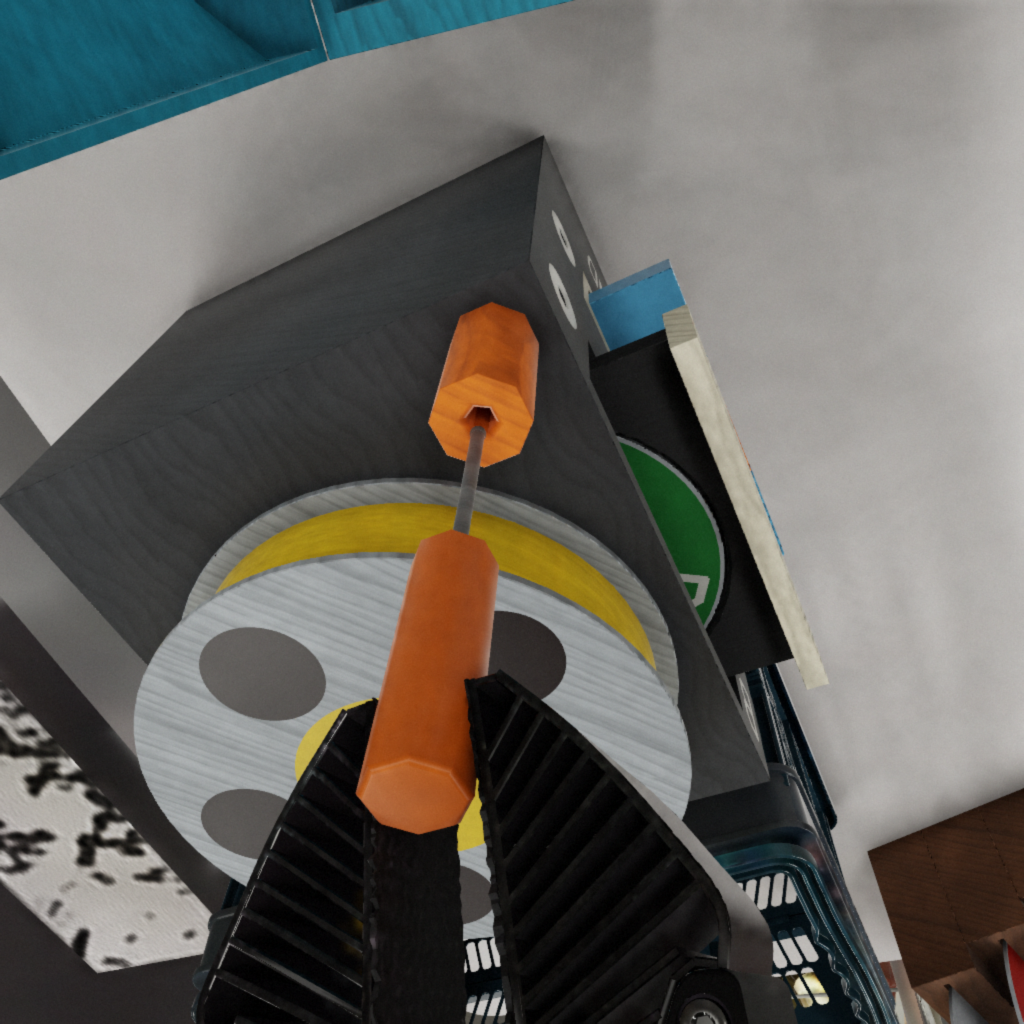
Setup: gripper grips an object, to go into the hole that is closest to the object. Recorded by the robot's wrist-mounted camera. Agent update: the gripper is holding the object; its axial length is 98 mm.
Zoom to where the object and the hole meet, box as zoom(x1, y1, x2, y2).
zoom(390, 390, 560, 560)
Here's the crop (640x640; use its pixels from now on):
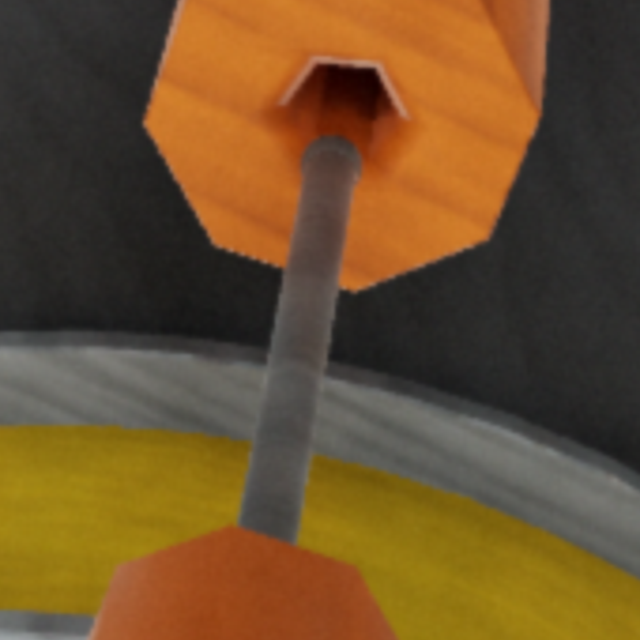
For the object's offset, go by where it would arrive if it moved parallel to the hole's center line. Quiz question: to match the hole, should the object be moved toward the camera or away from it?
Away from it
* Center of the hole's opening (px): [340, 120]
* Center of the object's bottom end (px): [333, 151]
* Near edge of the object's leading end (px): [338, 124]
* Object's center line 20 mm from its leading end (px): [302, 331]
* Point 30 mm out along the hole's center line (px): [293, 388]
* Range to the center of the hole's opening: 20.0 cm
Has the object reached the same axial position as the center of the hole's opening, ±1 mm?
No
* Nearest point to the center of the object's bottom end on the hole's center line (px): [331, 174]
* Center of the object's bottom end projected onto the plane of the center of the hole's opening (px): [343, 98]
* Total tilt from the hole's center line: 0.2°
